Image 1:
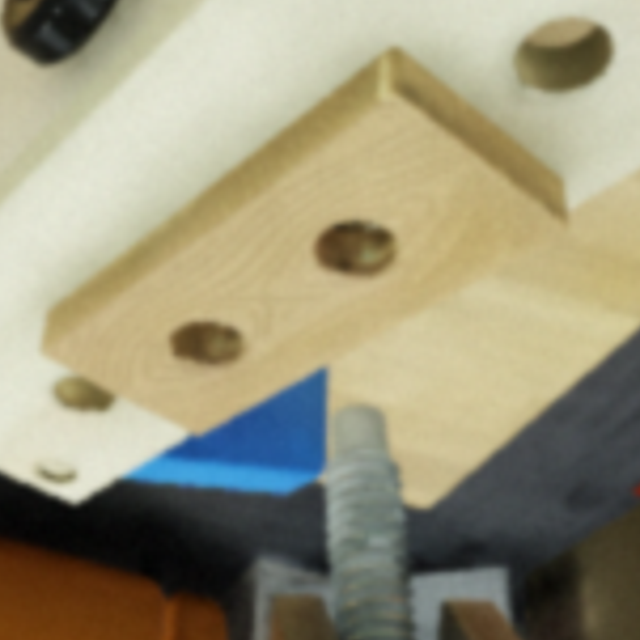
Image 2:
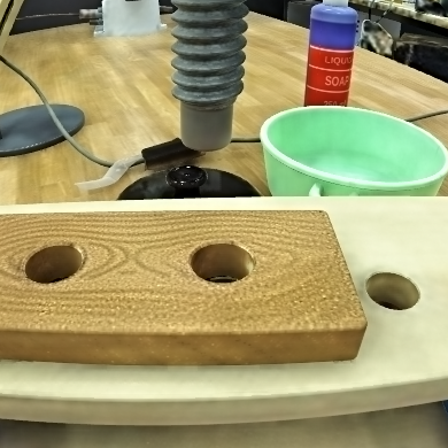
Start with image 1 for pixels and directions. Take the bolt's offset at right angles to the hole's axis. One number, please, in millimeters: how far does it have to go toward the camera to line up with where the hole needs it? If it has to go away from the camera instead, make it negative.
+5 mm

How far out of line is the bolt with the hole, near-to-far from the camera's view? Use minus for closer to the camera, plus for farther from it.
+5 mm

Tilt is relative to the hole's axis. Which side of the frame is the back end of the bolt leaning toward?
Right

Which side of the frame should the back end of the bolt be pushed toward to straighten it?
Left

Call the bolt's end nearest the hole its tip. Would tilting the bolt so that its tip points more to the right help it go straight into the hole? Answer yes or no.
yes

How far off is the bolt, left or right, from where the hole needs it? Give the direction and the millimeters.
1 mm right

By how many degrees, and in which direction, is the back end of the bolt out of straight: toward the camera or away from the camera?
2°, away from the camera

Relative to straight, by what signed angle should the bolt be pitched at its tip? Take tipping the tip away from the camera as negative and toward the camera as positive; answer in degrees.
-2°
